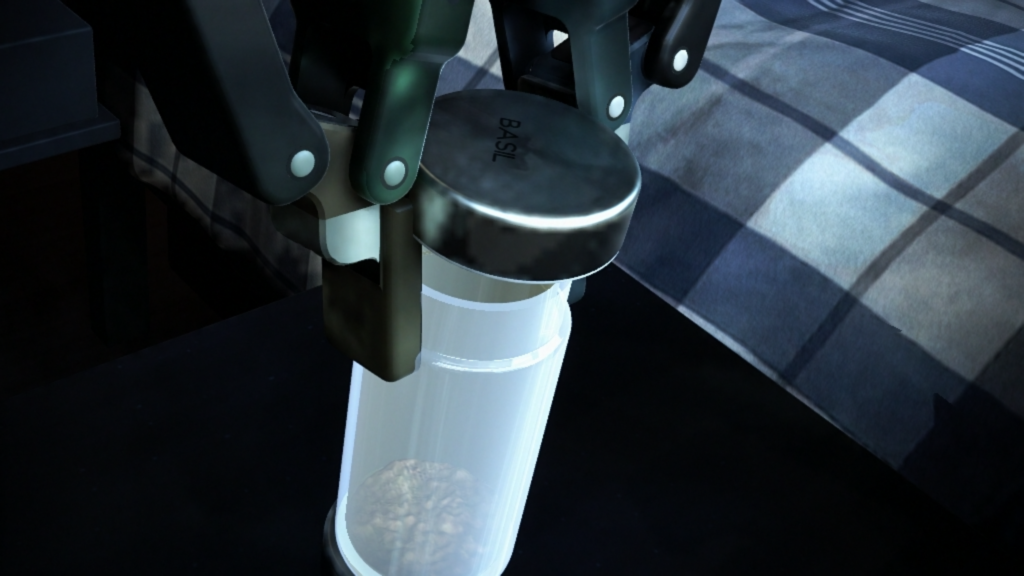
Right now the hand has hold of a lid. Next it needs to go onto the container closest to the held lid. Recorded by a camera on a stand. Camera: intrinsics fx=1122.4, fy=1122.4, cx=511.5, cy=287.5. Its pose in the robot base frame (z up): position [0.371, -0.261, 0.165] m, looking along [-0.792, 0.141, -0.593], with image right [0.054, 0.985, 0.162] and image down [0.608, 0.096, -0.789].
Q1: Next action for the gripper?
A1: Tilt the lid's top 2 deg left, pivoting on its bottom. Move the lid 4.6 mm left and 1.8 mm away from the camera. Then guide it straight on.
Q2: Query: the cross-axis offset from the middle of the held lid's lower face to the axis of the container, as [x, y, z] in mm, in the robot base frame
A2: [-2.5, -4.3, 0.0]
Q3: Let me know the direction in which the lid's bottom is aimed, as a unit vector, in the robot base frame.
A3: [-0.03, -0.03, -1.00]
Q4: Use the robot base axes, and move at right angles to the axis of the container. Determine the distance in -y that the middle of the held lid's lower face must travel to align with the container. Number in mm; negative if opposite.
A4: 4.3
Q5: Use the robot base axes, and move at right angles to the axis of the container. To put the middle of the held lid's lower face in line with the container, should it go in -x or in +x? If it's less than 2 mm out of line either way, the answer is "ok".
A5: -x
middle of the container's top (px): (478, 247)
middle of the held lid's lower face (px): (509, 210)
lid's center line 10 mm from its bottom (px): (520, 165)
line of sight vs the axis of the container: 55 deg
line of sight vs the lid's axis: 56 deg
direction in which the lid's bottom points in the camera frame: [-0.20, 0.77, 0.61]
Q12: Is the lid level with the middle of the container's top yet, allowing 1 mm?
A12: no
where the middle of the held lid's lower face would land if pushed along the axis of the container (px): (500, 257)
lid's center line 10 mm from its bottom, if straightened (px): (518, 164)
